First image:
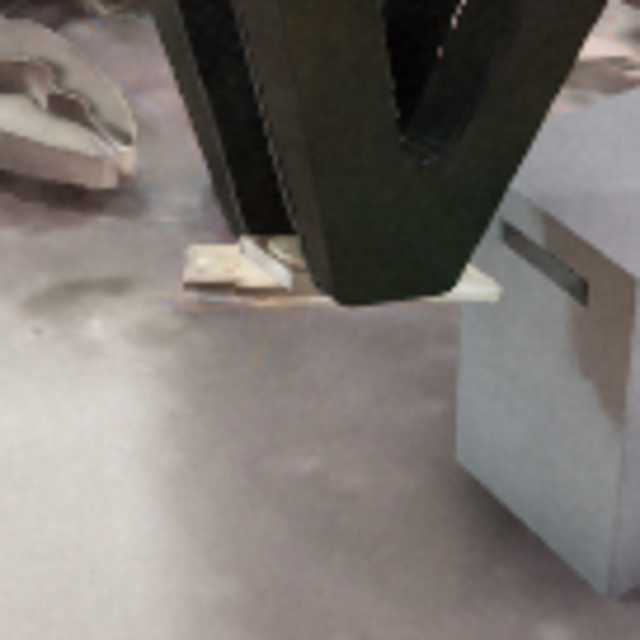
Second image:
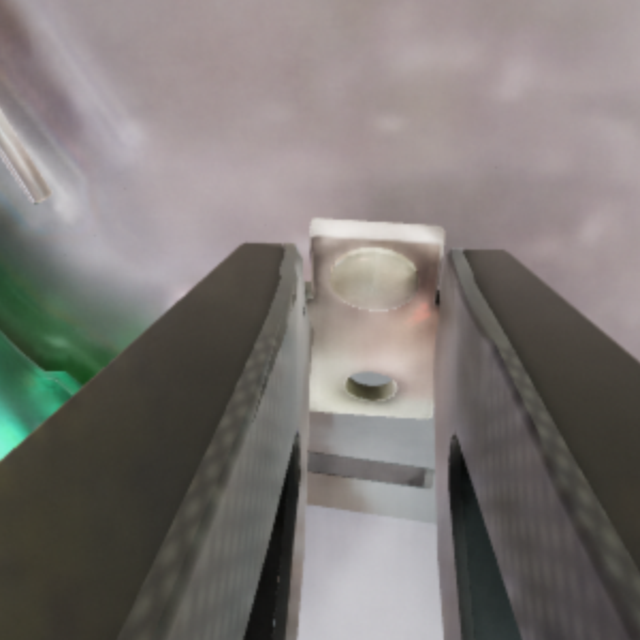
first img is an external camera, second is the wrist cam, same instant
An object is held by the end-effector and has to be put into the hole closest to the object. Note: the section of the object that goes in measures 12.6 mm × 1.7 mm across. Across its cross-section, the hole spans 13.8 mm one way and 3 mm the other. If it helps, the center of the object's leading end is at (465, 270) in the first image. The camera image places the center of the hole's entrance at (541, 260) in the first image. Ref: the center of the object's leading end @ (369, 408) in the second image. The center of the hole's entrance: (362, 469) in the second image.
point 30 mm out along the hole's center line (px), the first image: (307, 356)
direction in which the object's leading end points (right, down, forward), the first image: [0.81, 0.05, 0.58]
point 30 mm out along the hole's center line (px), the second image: (370, 213)
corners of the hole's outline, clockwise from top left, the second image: (305, 451), (426, 468), (423, 487), (298, 469)
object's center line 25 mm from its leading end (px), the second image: (376, 235)
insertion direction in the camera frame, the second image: [-0.03, 0.90, 0.43]
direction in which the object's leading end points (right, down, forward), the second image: [-0.02, 0.67, 0.75]
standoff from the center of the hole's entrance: 10 mm
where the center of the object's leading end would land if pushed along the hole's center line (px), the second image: (367, 481)
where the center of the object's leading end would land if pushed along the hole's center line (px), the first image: (537, 242)
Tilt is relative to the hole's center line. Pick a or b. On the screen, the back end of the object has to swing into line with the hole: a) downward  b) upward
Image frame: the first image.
a
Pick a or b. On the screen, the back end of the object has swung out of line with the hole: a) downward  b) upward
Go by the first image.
b
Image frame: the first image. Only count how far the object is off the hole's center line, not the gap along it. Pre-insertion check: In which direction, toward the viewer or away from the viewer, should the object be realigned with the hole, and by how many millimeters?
Away from the viewer, 1 mm
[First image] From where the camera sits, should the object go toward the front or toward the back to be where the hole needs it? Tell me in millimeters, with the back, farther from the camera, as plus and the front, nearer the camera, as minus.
+1 mm
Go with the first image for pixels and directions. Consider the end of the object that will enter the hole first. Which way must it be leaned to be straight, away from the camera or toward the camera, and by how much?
Toward the camera, 13°
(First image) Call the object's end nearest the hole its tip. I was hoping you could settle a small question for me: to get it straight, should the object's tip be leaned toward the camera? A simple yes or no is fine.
Yes
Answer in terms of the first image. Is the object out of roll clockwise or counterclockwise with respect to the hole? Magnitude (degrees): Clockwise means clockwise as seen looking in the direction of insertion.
counterclockwise, 7 degrees
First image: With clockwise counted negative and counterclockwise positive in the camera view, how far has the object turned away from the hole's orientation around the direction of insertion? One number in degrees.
+7°
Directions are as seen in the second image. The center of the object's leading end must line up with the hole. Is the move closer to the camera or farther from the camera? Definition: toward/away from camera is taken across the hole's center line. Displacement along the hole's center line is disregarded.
farther
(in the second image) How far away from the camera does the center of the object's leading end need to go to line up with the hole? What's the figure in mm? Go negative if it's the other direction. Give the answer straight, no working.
2
